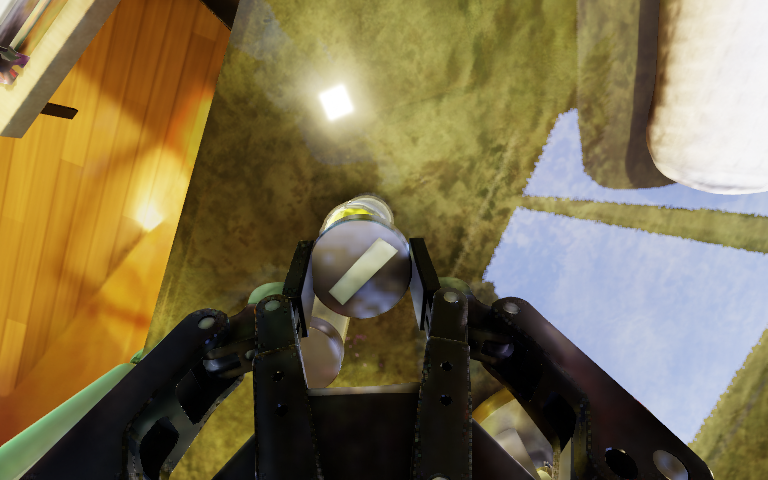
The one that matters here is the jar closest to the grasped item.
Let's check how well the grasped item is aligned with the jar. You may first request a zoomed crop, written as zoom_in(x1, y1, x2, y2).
zoom_in(240, 150, 440, 350)
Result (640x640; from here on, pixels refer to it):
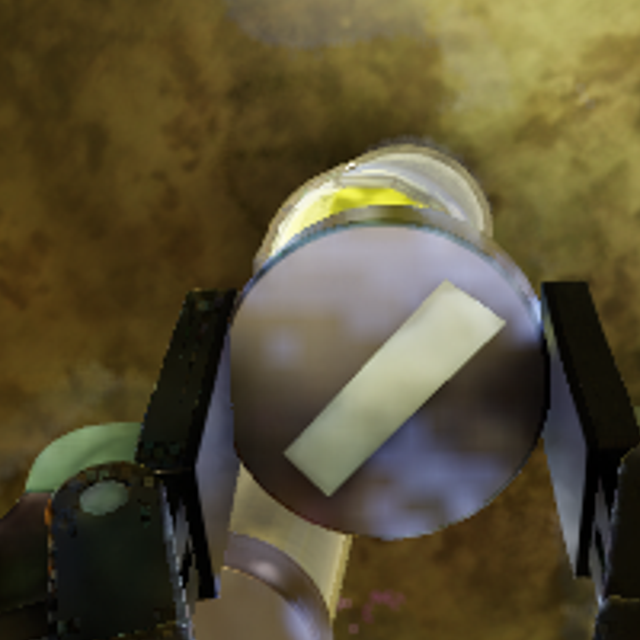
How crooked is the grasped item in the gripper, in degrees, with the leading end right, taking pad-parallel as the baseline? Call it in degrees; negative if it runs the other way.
3
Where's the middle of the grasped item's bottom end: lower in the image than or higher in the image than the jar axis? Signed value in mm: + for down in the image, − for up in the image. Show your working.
Leading end at x=391, y=358, jar at x=364, y=290
Gap along the axis ≈ 31.4 mm
Pushed straight on, it lands at x=403, y=313
Its miss has a component of 23.9 px down in the image
Scale that way ≈ 5.58 px/mm
Offset = 23.9 / 5.58 = 4.3 mm
Answer: 4.3
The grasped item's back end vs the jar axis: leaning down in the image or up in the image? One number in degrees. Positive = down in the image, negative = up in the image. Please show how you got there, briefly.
Leading end at x=391, y=358
10 mm back along its center line: x=389, y=378
If it were straight, that would be at x=386, y=377
The difference has a component of 1.3 px down in the image
At about 7.13 px/mm, that's 1.3 / 7.13 = 0.2 mm
Its back end leans asin(0.2 / 10) = 1° that way, so its leading end points up in the image
Answer: 1
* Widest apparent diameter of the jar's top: 226 px
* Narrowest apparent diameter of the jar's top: 216 px
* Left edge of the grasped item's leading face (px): x=233, y=360
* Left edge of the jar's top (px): x=251, y=290
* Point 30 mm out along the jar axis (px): x=345, y=328
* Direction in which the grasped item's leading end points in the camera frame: [-0.03, -0.20, 0.98]
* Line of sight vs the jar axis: 12 degrees
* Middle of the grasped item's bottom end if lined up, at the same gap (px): x=344, y=330
